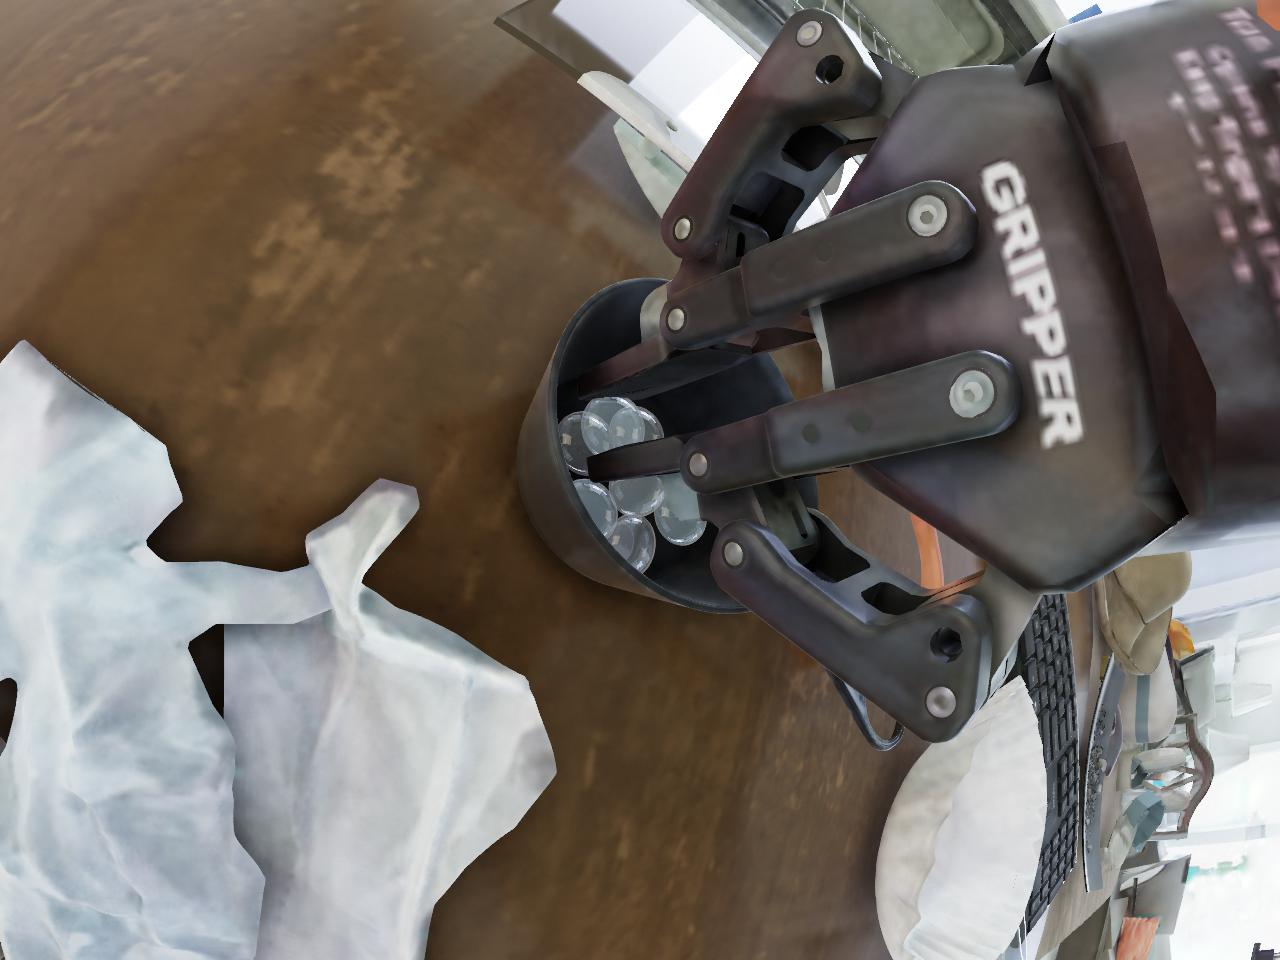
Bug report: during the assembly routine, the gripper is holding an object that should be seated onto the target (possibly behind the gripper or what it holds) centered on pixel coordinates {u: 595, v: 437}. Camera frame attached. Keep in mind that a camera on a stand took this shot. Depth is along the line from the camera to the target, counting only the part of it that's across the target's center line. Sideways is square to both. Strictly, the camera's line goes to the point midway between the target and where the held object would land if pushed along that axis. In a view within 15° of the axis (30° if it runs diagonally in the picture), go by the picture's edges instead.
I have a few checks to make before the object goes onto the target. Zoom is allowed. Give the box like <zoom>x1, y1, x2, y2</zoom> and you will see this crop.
<zoom>530, 370, 640, 480</zoom>
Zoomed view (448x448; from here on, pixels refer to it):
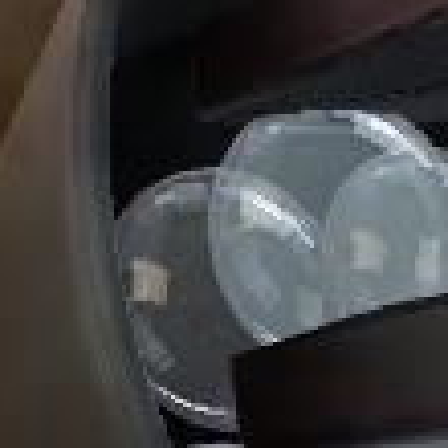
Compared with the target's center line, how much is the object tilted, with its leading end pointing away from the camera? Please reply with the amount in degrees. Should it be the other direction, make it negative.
4
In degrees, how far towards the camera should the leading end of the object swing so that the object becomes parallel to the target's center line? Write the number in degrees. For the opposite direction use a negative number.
4
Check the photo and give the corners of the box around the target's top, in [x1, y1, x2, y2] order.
[195, 196, 336, 353]
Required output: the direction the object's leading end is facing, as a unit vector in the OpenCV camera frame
[-0.59, 0.11, 0.80]
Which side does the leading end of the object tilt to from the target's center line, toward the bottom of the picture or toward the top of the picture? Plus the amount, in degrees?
7° up
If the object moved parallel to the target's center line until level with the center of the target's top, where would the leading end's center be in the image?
[272, 267]
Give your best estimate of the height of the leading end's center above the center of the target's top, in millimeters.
5
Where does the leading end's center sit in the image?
[312, 244]
